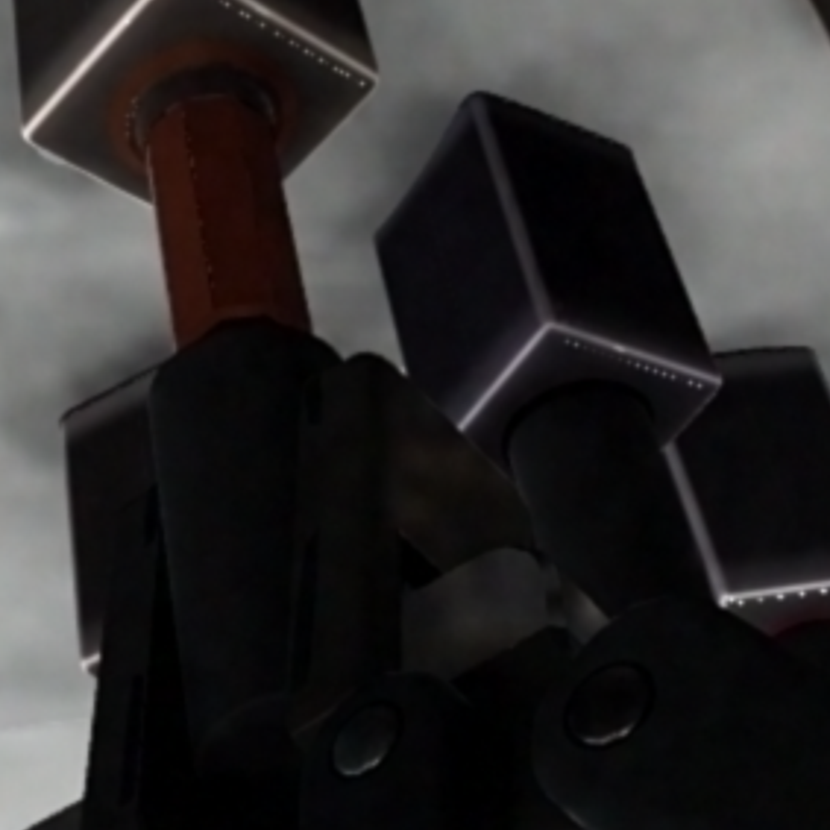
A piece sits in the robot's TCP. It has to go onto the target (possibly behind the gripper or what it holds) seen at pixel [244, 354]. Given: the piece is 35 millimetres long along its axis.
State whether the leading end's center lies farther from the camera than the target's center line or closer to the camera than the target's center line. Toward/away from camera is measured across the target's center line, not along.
closer
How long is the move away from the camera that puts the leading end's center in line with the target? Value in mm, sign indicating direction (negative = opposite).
2.9
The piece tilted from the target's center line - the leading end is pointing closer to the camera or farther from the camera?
closer
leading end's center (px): (248, 390)
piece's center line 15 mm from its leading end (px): (272, 534)
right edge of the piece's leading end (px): (347, 373)
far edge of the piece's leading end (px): (259, 453)
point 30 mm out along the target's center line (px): (292, 632)
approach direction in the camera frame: [-0.15, -0.67, 0.73]
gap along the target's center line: 7.1 mm
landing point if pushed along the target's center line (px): (238, 331)
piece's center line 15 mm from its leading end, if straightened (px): (271, 528)
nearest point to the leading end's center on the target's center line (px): (254, 413)
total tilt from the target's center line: 2.7 deg
